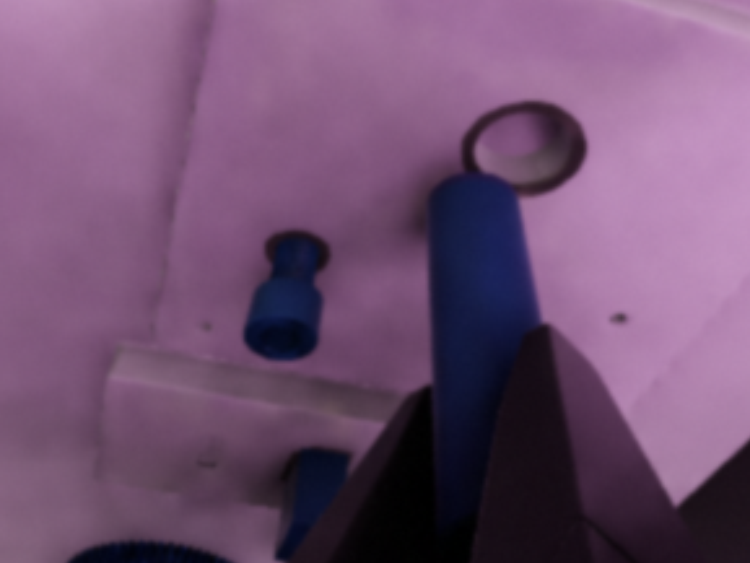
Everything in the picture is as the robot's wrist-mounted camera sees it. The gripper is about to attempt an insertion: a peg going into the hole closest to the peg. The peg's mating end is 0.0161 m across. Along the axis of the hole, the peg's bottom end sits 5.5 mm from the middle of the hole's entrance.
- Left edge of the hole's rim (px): (474, 157)
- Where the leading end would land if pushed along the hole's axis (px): (469, 181)
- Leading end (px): (472, 204)
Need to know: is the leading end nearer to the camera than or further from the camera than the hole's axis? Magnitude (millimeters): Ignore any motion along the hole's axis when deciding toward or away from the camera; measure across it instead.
Further, 5.4 mm
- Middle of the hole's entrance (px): (523, 151)
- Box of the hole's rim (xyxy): [474, 113, 573, 186]
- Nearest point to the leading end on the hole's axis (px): (528, 173)
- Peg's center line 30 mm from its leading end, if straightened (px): (488, 373)
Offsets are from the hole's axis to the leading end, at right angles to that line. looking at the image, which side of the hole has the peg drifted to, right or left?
left
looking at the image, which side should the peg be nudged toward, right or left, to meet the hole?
right
